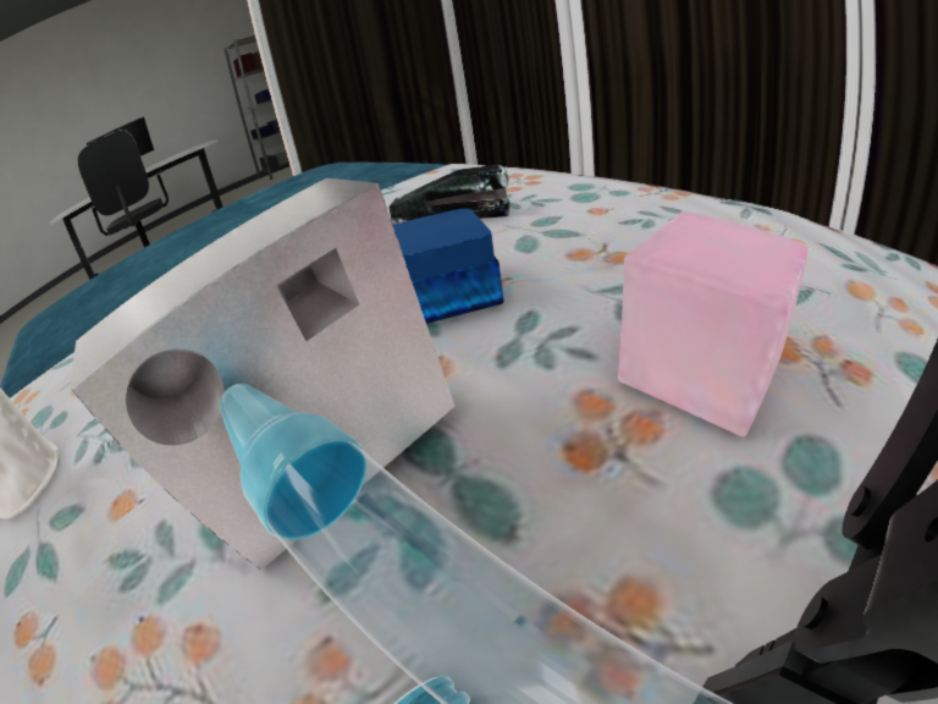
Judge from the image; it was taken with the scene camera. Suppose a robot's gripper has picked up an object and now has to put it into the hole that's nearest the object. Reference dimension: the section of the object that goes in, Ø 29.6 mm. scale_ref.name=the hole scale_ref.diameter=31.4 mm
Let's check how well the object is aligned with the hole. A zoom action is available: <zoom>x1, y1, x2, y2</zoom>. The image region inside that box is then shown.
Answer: <zoom>100, 220, 510, 630</zoom>
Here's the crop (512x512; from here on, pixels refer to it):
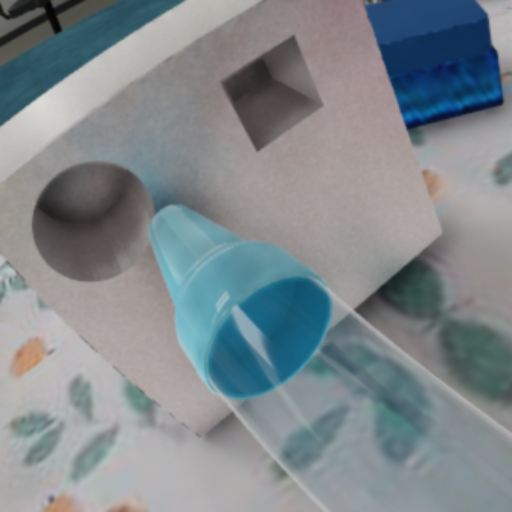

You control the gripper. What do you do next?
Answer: Tilt the object's back end 5° to the left and 7° toward the viewer, pivoting on its leading end. Shift the object 16.8 mm to the left and 8.2 mm toward the viewer. Then guide it straight in.

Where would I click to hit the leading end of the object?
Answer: [170, 225]

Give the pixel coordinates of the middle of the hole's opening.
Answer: [94, 224]

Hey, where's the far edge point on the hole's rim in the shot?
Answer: [121, 273]

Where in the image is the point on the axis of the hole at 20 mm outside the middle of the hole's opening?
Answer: [110, 266]

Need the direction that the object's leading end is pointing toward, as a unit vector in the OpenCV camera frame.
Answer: [-0.75, -0.41, 0.51]

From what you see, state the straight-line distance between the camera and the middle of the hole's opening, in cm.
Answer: 14.2 cm

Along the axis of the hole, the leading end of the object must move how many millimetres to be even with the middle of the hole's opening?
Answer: 3.7 mm

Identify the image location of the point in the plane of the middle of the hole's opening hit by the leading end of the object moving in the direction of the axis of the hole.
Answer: [165, 219]
